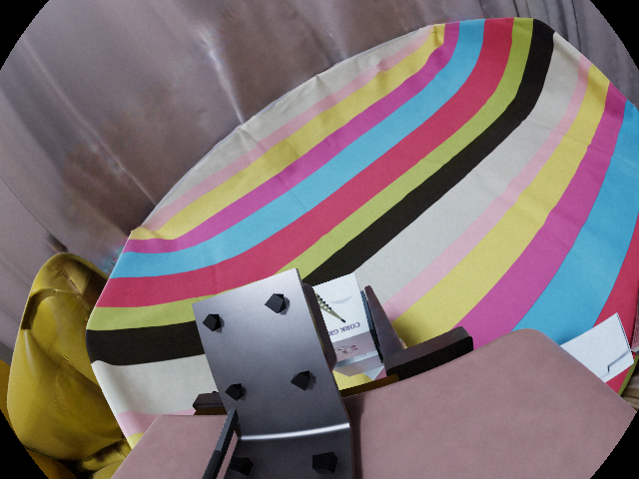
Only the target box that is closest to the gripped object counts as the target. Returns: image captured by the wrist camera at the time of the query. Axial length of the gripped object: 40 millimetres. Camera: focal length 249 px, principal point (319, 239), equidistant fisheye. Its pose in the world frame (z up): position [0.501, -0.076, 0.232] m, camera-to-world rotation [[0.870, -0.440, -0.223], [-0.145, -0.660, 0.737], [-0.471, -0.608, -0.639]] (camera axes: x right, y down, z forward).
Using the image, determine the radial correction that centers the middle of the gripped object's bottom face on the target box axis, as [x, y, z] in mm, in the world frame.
[0.5, 0.6, 0.0]

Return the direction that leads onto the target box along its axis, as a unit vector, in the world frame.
[0.00, 0.00, -1.00]

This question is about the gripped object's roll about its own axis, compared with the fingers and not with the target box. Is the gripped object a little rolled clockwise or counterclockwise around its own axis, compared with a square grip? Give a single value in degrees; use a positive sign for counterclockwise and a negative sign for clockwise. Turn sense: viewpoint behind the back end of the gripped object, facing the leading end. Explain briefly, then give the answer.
Across its leading end, its midline runs from (320, 339) to (373, 323)
Square in the fingers, that would run from (320, 339) to (373, 323)
So it's rolled about 0°
So: 0

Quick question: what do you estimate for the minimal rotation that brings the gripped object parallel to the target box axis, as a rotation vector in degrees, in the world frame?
[-3, -8, 0]

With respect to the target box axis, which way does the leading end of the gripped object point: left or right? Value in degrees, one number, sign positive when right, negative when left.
-9

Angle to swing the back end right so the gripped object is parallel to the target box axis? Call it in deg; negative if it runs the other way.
-9

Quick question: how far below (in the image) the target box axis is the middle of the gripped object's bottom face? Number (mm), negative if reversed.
0.6

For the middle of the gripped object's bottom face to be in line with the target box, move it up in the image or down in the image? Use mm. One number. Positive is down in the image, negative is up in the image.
-0.6

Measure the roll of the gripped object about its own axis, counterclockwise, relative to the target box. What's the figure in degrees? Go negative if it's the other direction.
1

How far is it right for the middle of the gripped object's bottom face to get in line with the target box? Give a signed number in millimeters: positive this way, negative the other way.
0.4

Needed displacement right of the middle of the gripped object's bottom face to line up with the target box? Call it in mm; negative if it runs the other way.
0.4

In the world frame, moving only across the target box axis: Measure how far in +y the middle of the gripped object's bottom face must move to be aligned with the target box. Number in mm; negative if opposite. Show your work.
Move right ≈ 0.4 mm, along [0.99, -0.16, 0.00]
Move down in the image ≈ -0.6 mm, along [-0.16, -0.99, 0.00]
y: 0.4 × -0.16 + -0.6 × -0.99 = 0.5 mm
So: 0.5

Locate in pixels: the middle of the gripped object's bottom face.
(346, 332)

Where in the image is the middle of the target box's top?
(350, 333)

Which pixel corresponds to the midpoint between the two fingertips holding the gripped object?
(334, 315)

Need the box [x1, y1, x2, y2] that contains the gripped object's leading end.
[316, 300, 381, 365]

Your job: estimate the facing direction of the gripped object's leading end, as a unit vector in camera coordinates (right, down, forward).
[0.33, 0.63, 0.70]

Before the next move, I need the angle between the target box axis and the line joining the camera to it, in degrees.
30

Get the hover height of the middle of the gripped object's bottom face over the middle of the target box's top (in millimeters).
5.2

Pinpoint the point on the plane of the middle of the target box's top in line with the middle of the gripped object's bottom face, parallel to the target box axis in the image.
(349, 334)

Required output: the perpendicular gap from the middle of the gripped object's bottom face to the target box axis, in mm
0.7
